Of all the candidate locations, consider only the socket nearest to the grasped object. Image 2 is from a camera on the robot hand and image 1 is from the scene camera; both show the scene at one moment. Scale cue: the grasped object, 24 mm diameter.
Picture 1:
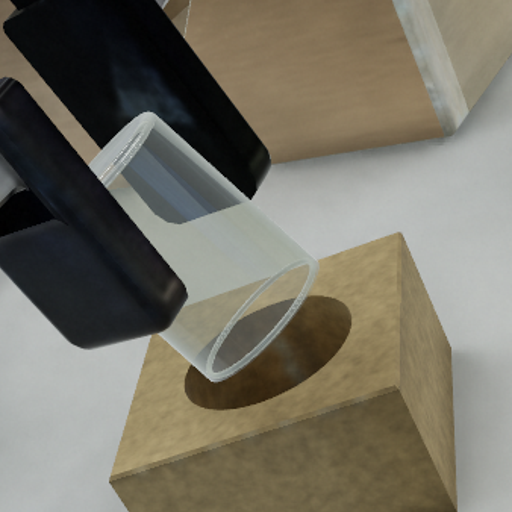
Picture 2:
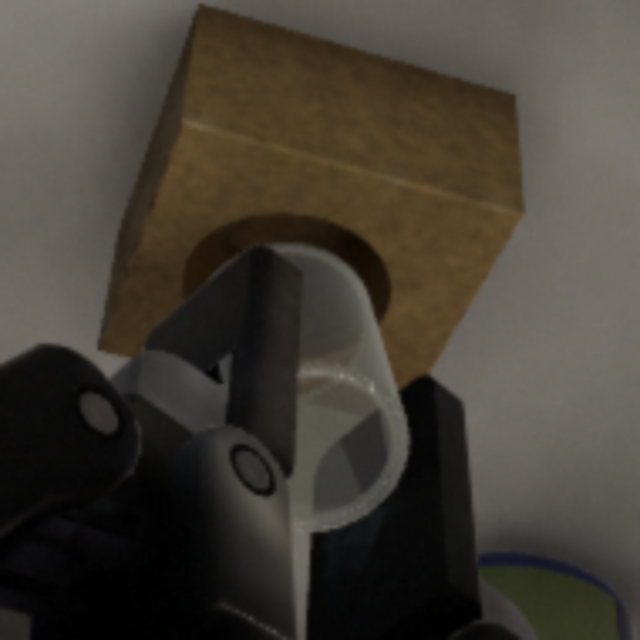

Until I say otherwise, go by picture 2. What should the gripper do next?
Tilt the grasped object's tail end 8° to the left and 21° away from the viewer, pivoting on its leading end. Shift the grasped object 1.6 mm toward the viewer. Then guide it straight in.
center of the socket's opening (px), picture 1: (267, 350)
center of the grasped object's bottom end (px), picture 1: (262, 319)
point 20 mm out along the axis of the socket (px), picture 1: (208, 240)
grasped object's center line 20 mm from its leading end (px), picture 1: (161, 228)
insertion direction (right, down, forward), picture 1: [0.36, 0.72, 0.59]
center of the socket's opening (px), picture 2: (286, 289)
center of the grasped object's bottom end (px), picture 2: (282, 325)
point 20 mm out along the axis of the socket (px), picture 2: (278, 404)
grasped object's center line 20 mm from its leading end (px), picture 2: (300, 400)
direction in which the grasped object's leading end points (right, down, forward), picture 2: [-0.11, -0.41, 0.91]
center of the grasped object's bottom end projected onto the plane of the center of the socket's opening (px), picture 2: (284, 297)
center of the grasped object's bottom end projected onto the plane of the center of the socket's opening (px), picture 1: (276, 346)
